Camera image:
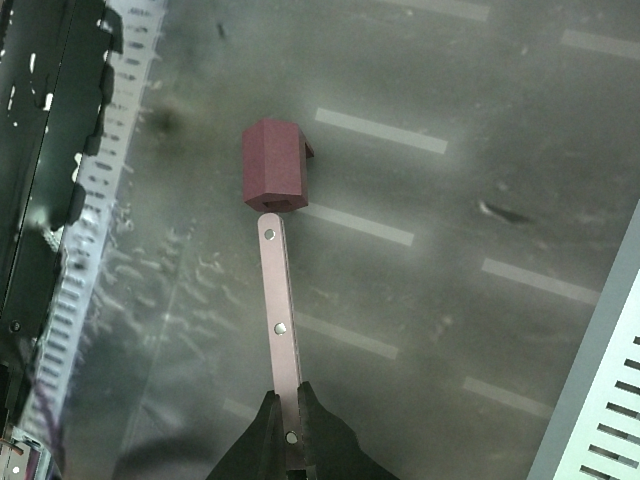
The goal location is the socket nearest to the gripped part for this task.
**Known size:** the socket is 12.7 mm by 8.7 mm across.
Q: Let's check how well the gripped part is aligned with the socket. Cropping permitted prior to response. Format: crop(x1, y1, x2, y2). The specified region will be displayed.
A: crop(210, 180, 320, 290)
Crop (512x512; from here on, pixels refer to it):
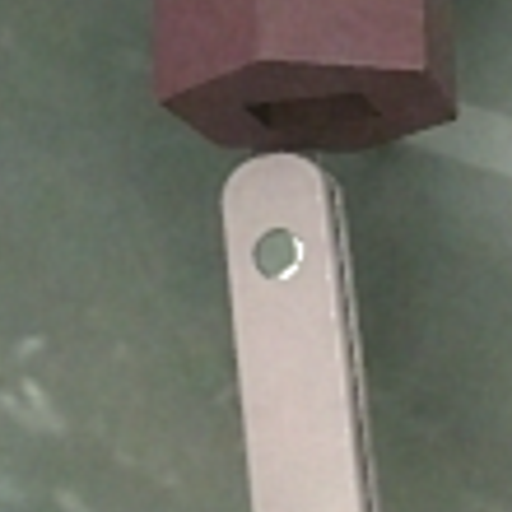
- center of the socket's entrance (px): [313, 111]
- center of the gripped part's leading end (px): [279, 160]
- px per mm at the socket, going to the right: 9.6
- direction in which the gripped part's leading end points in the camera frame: [-0.14, -0.97, 0.19]
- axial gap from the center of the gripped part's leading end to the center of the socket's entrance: 3 mm
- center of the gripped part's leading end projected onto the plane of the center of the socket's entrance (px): [278, 135]
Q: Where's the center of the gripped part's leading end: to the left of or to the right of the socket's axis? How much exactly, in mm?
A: 4 mm left
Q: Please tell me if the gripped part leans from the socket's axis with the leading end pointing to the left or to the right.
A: left
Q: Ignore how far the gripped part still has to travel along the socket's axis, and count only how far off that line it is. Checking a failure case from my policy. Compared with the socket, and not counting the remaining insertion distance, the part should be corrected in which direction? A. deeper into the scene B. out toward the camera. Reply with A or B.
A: B
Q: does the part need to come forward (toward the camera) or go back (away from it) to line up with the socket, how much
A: forward, 8 mm
